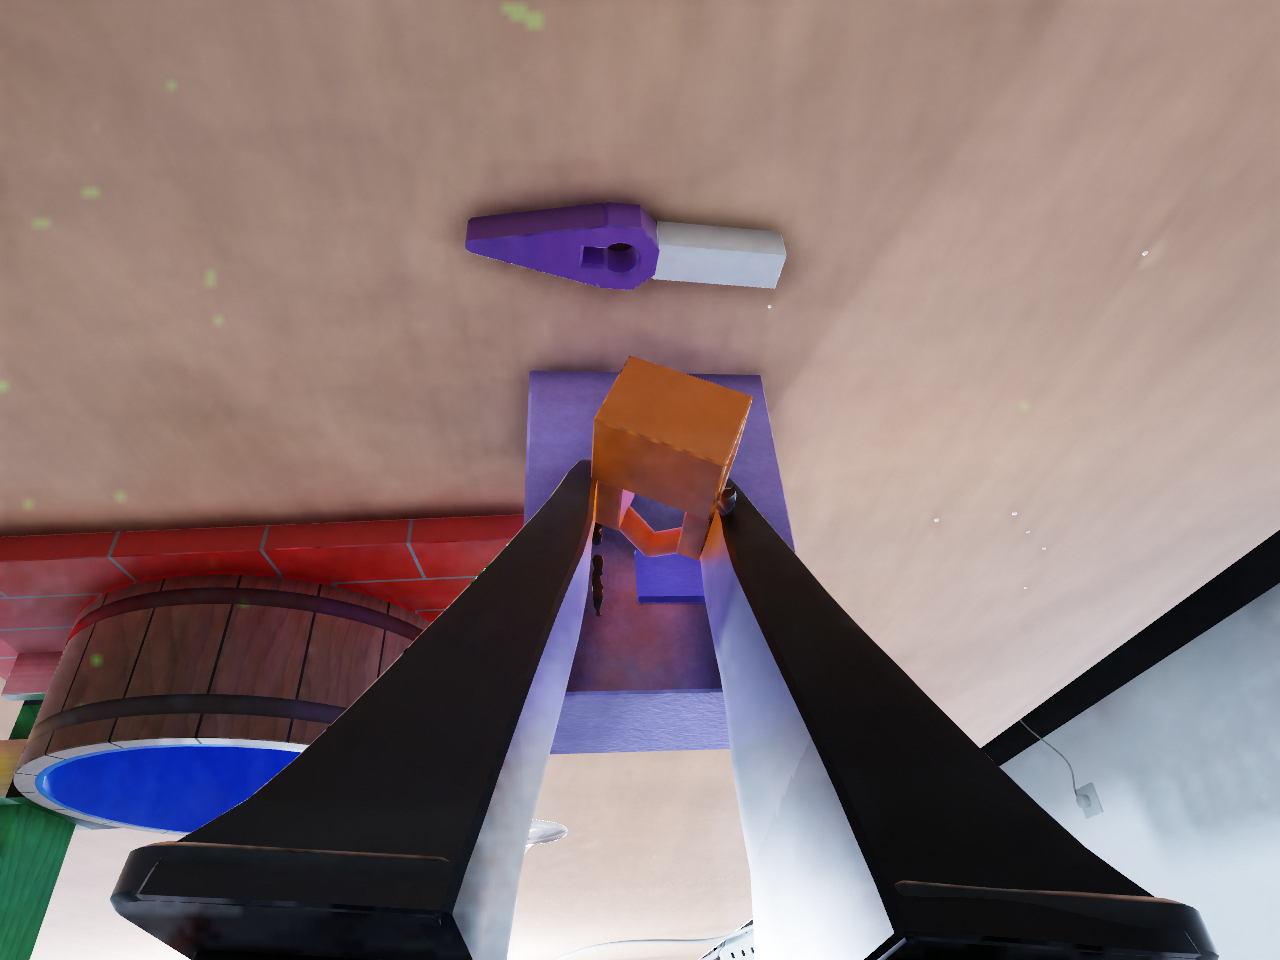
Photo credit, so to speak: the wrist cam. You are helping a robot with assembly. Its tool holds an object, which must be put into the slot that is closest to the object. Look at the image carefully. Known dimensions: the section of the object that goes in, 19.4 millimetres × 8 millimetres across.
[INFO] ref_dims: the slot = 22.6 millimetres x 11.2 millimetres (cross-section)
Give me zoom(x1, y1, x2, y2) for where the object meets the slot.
zoom(460, 300, 860, 700)
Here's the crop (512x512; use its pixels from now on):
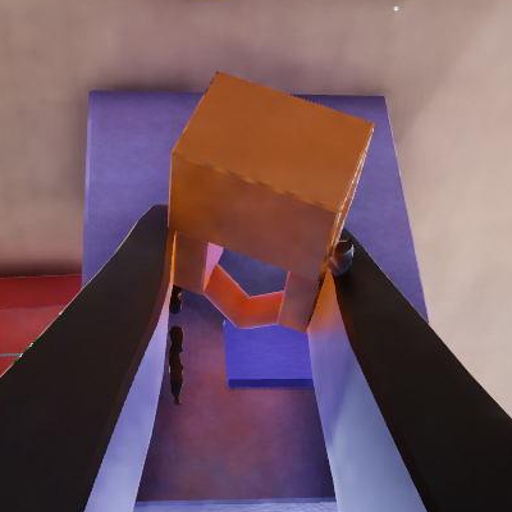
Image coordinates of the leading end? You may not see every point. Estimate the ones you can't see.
x=243, y=320
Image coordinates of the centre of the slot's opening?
x=302, y=352
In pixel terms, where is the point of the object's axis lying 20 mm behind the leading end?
x=257, y=239
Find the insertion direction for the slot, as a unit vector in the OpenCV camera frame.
[-0.09, 0.58, 0.81]
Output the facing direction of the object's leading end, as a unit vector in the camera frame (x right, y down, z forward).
[-0.08, 0.58, 0.81]
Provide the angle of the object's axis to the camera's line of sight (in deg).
31 deg
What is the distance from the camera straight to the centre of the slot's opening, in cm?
14.6 cm
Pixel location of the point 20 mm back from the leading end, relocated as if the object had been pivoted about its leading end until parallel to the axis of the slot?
x=258, y=240
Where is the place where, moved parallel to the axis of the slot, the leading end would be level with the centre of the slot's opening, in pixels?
x=240, y=335
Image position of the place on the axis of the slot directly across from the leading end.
x=306, y=338
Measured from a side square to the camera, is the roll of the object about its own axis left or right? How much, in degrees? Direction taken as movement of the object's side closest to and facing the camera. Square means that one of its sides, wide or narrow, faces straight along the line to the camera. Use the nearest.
left, 12 deg
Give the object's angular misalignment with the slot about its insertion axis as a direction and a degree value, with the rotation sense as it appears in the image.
clockwise 24 deg
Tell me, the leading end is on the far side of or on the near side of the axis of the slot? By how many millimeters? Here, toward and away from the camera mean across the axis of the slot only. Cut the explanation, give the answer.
far side, 0.4 mm
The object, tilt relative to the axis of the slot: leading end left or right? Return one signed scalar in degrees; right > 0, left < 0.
0
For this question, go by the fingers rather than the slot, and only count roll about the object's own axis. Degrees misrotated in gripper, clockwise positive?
+19°
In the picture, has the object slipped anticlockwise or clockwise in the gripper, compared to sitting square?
clockwise
